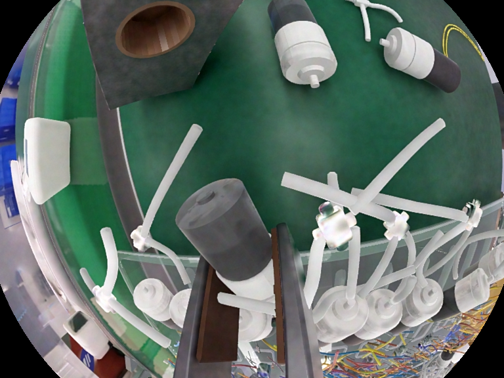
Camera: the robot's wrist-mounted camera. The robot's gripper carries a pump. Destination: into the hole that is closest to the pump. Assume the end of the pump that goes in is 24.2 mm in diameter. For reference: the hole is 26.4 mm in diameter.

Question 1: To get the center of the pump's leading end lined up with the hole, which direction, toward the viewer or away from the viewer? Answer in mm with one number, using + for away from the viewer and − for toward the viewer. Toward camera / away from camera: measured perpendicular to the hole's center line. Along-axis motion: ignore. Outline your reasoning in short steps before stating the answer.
Leading end at (204, 195), hole at (155, 32)
Gap along the axis ≈ 62.8 mm
Pushed straight in, it lands at (155, 36)
Its miss has a component of 3.9 px away from the viewer
Scale that way ≈ 1.7 px/mm
Offset = 3.9 / 1.7 = 2.3 mm
So: -2.3
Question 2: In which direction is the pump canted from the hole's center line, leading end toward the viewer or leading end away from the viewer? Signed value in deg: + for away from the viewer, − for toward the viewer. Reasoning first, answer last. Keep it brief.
If it were straight, the pump would be seen about 95° from end-on
It's seen about 112° from end-on
Its rear end leans 112 - 95 = 17° away from the viewer, so its leading end points toward the viewer
So: -17
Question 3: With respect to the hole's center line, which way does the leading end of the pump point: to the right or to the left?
left
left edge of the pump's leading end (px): (174, 213)
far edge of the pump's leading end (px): (198, 185)
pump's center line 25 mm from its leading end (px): (239, 247)
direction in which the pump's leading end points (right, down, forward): [-0.39, -0.80, -0.46]
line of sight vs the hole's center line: 43°
